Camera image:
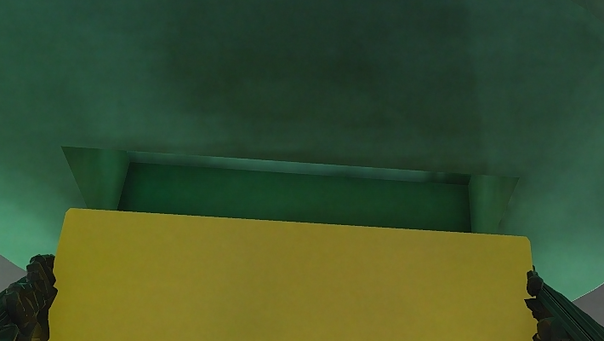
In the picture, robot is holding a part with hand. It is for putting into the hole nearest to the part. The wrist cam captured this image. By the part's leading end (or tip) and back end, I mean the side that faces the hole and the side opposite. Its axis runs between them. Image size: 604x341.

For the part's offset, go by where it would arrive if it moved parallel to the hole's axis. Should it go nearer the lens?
Yes
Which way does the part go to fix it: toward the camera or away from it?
Toward the camera, 1 mm.
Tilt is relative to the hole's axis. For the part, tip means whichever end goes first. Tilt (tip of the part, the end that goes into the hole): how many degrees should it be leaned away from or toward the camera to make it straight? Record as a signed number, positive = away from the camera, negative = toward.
8°
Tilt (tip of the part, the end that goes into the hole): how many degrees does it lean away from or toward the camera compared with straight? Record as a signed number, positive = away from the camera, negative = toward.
-8°
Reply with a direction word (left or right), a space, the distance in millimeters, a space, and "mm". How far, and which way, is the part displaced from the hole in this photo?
right 2 mm
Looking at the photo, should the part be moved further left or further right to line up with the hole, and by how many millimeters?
Further left, 2 mm
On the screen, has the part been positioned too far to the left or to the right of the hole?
It has been positioned too far to the right.
